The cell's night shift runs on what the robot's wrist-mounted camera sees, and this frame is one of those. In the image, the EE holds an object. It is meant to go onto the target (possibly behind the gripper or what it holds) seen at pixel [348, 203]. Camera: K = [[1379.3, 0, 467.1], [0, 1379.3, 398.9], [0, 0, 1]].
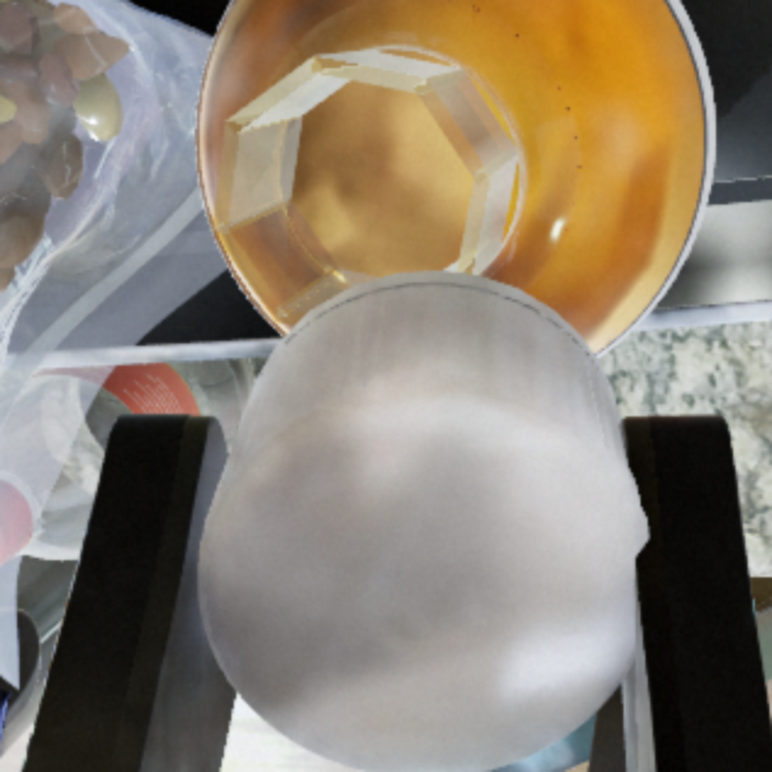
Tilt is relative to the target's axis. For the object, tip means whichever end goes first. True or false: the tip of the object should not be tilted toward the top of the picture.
True
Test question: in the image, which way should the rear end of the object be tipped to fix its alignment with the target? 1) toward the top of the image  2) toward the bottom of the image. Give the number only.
1
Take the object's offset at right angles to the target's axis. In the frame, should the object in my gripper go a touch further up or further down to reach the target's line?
up
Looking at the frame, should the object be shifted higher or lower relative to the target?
Higher
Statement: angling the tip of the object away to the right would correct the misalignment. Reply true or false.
true
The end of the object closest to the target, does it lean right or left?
It leans left.
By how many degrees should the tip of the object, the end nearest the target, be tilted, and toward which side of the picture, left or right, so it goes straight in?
9° to the right
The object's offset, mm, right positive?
9.8 mm
